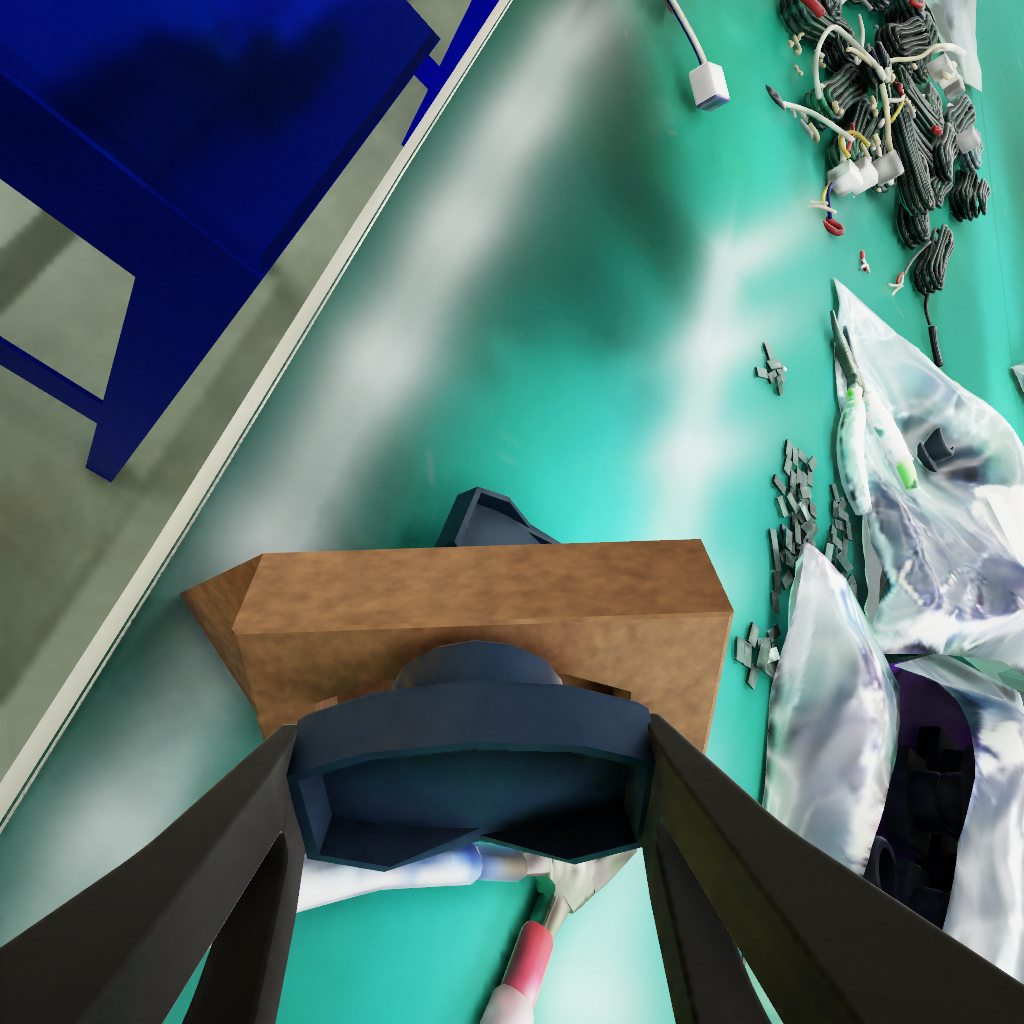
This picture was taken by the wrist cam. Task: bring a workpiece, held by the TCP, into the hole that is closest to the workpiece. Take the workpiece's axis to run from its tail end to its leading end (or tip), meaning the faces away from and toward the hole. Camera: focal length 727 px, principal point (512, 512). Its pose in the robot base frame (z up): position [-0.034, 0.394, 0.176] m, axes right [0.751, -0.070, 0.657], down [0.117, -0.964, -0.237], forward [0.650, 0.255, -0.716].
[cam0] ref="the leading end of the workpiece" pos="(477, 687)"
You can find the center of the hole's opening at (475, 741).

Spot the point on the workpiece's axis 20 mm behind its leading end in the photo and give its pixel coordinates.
(476, 791)
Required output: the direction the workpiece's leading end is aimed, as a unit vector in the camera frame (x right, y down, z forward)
[-0.03, -0.56, 0.83]
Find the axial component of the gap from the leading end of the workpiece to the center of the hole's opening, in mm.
3 mm
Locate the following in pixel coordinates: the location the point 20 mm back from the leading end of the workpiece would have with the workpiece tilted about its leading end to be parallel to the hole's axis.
(477, 789)
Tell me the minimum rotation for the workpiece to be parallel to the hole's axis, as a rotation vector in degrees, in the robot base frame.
[-1, 0, -1]
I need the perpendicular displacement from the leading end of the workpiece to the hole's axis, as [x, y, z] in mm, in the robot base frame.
[6.9, -11.2, -10.1]
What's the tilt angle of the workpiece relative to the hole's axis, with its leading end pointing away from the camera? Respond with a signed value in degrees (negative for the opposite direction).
-1
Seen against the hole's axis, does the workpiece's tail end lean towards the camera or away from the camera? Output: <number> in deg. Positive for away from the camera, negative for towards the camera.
1
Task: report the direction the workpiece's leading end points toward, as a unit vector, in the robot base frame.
[0.45, 0.75, -0.48]
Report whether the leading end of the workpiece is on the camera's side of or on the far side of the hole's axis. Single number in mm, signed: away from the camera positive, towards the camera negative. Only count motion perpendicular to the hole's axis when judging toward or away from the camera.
-17
